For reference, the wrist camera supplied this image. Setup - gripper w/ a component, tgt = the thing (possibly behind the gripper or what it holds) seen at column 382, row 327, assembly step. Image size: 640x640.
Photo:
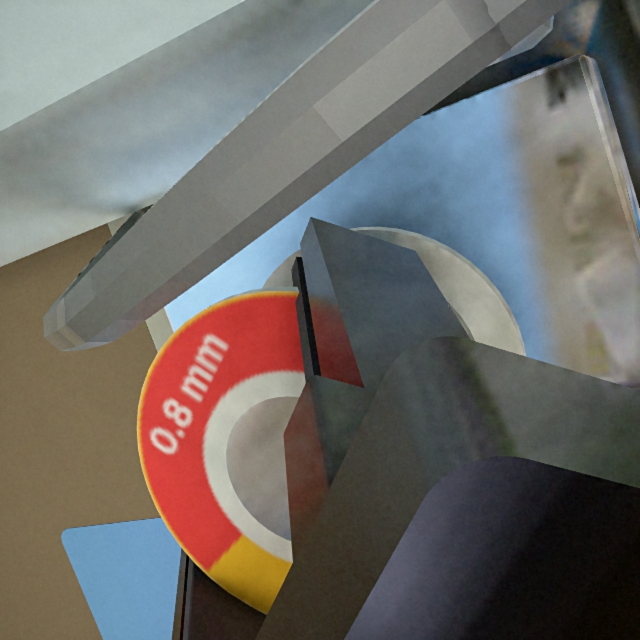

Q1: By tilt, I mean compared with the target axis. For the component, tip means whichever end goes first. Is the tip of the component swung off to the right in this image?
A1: No.

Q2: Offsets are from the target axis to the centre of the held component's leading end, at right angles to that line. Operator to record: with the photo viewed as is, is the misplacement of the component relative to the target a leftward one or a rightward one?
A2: Rightward

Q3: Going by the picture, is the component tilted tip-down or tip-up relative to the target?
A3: tip-up

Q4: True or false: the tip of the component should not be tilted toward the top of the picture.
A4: True

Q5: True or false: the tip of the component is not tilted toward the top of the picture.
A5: False
